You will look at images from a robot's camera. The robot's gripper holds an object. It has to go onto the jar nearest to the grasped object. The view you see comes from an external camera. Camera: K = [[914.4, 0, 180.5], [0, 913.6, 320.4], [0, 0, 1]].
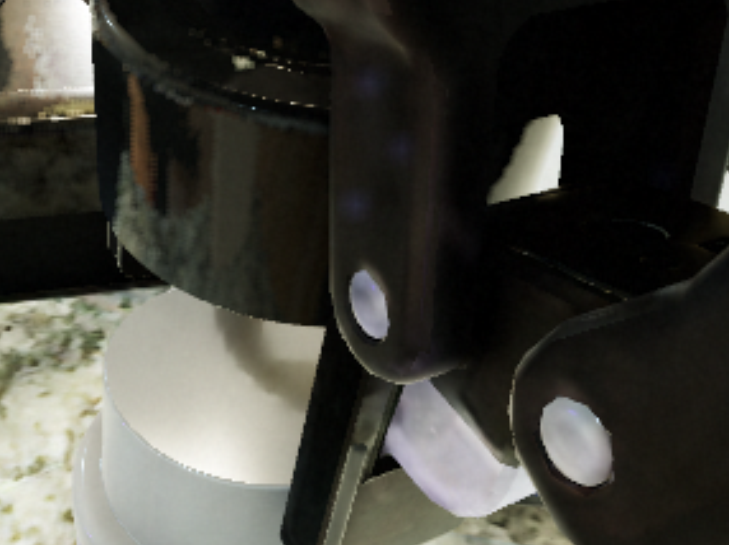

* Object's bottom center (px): [308, 180]
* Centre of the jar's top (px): [258, 368]
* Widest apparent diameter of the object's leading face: 427 px
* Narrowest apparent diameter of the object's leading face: 253 px
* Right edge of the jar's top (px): [415, 393]
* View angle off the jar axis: 49°
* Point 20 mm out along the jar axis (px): [277, 234]
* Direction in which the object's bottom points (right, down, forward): [-0.01, 0.71, 0.71]
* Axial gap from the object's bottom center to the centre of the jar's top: 27.1 mm
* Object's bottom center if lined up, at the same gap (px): [285, 179]
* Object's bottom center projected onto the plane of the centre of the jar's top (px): [277, 368]
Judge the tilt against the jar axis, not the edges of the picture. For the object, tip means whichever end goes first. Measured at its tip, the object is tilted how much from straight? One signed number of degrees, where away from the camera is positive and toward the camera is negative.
+6°
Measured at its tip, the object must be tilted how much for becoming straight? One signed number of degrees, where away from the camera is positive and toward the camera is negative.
-6°
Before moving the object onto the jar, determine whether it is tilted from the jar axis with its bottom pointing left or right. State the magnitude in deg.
1° right
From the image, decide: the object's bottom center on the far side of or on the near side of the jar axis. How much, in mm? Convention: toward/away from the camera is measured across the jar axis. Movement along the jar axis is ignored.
0.6 mm to the far side
